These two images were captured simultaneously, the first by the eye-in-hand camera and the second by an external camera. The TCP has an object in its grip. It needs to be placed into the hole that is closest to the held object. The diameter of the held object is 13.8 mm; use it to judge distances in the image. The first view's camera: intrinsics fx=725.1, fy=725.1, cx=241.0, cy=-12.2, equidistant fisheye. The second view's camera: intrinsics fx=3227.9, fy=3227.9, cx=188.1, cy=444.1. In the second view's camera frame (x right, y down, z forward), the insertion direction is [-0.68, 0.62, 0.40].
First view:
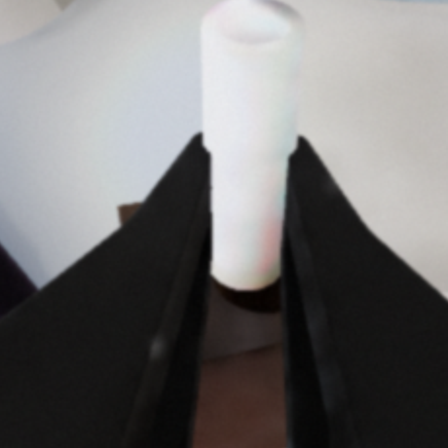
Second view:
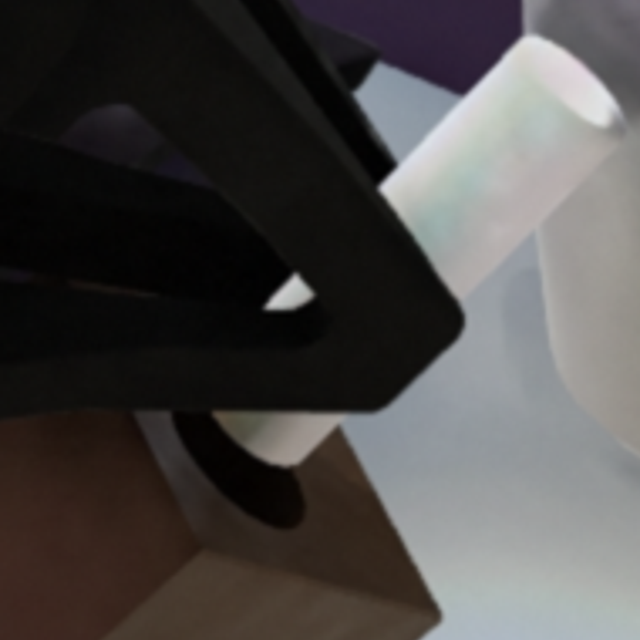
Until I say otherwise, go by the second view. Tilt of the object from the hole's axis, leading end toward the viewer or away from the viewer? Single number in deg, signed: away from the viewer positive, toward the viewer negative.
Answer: 4
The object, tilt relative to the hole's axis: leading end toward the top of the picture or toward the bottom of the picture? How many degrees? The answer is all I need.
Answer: 3° down
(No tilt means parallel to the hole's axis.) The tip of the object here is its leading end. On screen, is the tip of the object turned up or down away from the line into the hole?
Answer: down
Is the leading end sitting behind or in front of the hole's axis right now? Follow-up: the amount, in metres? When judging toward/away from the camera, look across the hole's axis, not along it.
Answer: 0.0030 m behind
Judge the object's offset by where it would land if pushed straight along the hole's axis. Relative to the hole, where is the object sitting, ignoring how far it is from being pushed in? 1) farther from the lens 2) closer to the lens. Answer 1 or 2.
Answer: 1
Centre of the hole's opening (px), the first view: [267, 272]
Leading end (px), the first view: [246, 260]
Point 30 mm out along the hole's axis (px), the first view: [269, 140]
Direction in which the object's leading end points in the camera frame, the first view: [-0.02, 0.87, 0.50]
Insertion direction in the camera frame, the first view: [0.01, 0.91, 0.42]
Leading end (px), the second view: [251, 416]
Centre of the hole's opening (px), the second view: [237, 455]
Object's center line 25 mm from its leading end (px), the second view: [407, 257]
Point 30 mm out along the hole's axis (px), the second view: [443, 270]
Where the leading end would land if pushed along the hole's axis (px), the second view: [233, 433]
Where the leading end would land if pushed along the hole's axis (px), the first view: [246, 271]
